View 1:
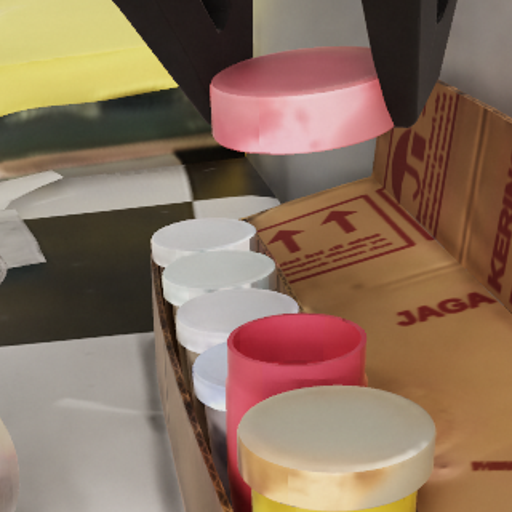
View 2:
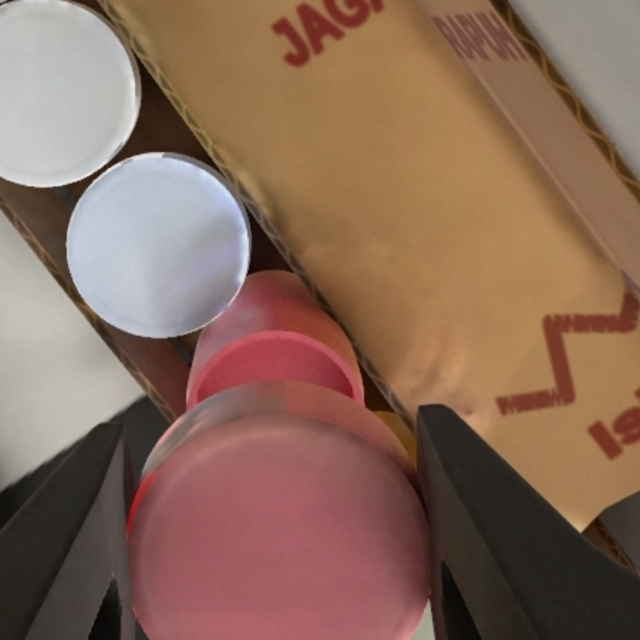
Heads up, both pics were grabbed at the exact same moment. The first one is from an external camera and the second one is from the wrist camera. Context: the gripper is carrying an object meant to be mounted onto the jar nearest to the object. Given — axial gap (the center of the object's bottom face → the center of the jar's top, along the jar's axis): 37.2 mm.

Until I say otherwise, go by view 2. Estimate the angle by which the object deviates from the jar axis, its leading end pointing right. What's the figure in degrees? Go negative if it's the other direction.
0

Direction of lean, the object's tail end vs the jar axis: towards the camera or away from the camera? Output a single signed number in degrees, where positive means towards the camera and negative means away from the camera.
-3

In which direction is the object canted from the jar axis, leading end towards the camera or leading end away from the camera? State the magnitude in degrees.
towards, 3°

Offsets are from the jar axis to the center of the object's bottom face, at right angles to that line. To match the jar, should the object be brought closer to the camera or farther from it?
Farther

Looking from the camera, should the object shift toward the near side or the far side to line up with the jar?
Far side

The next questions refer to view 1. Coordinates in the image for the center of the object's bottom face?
(304, 125)

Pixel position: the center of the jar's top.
(295, 338)

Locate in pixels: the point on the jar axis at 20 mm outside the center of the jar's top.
(297, 231)

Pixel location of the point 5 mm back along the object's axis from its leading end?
(304, 94)

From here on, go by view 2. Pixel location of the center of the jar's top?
(275, 419)

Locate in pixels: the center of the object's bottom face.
(278, 519)

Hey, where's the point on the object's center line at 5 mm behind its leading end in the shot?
(279, 543)

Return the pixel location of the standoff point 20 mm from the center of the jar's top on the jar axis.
(277, 476)

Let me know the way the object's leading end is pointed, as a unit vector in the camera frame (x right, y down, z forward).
[-0.01, -0.11, 0.99]

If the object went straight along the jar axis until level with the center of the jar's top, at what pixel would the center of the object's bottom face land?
(275, 403)

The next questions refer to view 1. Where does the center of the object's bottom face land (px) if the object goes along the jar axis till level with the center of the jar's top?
(301, 333)

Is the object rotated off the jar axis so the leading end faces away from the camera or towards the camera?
away

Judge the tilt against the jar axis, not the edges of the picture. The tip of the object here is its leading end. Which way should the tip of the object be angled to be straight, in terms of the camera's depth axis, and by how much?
Toward the camera, 3°
